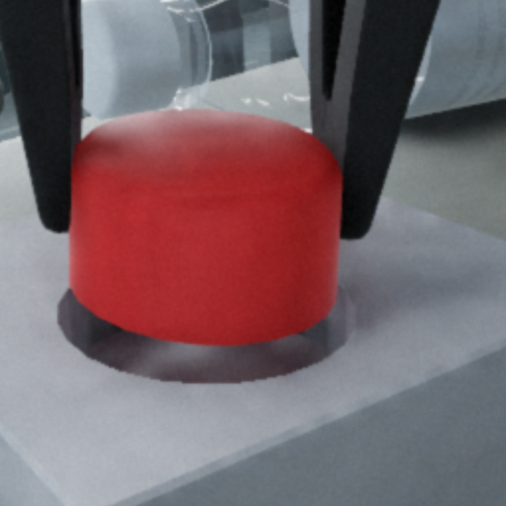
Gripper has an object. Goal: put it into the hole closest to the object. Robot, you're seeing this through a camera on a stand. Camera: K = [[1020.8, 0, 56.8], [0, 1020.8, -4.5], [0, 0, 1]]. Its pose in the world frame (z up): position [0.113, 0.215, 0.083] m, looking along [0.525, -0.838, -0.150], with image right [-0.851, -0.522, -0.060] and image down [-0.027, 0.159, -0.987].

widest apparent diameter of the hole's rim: 299 px
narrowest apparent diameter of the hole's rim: 137 px
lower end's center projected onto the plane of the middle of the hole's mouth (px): (201, 303)
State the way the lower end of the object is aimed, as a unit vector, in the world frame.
[0.07, 0.00, -1.00]
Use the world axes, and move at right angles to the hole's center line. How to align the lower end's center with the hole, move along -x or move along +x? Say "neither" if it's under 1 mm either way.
neither
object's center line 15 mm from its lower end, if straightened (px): (195, 150)
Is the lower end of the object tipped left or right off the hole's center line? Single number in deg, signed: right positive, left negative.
-3.5
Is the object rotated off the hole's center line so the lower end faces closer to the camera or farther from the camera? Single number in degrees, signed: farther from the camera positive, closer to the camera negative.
1.5
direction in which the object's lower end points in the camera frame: [0.00, 0.98, 0.18]
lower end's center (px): (200, 277)
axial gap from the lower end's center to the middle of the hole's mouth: 3.3 mm
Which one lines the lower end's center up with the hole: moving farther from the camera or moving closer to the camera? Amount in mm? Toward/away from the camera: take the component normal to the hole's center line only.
closer, 0.6 mm
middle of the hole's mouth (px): (203, 306)
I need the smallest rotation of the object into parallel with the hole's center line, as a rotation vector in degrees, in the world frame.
[0, 4, 0]
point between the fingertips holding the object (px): (199, 223)
